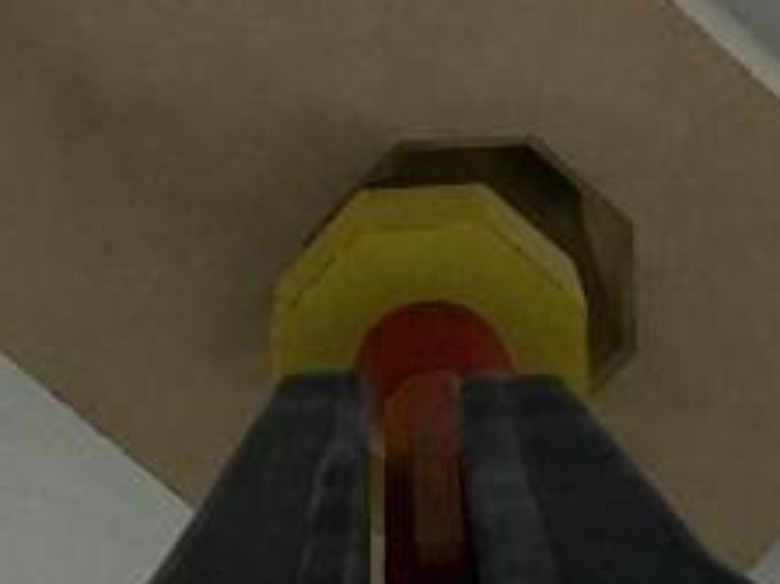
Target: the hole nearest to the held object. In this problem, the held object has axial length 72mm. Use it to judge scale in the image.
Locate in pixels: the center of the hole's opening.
(471, 297)
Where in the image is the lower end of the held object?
(427, 274)
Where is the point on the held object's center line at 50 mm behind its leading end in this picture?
(437, 473)
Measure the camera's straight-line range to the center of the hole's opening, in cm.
20.7 cm
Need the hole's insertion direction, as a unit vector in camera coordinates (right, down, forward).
[-0.07, -0.22, 0.97]
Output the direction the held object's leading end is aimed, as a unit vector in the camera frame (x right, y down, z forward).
[-0.05, -0.16, 0.99]
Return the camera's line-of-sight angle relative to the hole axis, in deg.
18°
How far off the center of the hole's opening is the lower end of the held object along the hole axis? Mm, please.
2.3 mm
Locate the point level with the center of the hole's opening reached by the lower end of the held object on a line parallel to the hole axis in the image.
(426, 265)
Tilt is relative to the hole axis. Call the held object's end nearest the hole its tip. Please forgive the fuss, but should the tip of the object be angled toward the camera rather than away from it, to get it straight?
Yes
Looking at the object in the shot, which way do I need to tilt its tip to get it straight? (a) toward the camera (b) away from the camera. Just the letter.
a
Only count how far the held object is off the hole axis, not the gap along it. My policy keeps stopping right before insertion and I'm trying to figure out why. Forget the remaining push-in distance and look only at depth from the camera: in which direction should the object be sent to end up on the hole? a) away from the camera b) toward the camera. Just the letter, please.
a
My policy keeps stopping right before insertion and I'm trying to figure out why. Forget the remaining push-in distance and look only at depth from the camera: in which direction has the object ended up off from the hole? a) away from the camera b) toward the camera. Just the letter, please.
b
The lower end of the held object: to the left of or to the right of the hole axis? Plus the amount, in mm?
Left, 3.2 mm
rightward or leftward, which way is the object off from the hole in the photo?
leftward
